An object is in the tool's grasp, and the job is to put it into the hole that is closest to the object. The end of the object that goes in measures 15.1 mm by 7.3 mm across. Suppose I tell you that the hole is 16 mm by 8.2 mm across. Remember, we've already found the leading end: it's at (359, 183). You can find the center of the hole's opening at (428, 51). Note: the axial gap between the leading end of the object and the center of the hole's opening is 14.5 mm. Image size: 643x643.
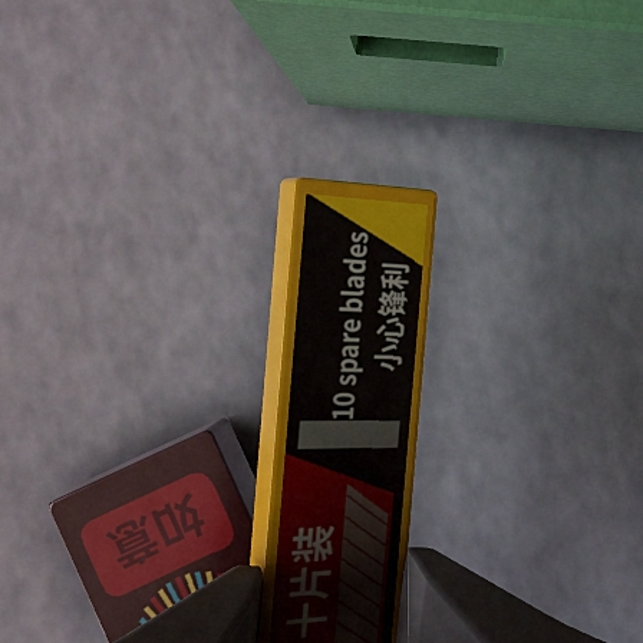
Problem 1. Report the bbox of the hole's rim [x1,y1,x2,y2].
[348, 34, 508, 67]

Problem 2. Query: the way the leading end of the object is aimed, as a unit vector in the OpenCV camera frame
[0.08, -1.00, -0.02]

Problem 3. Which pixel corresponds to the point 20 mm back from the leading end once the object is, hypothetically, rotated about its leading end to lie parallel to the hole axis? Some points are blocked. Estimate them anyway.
(343, 377)

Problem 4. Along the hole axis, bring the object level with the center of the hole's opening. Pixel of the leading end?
(371, 45)

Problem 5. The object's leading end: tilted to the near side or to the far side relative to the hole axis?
Near side

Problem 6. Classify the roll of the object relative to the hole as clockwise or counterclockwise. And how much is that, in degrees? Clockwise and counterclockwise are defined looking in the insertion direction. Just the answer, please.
21.8° clockwise

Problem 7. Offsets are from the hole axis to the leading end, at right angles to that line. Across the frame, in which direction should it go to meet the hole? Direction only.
right

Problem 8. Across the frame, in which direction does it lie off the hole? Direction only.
left

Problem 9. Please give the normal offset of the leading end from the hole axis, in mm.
6
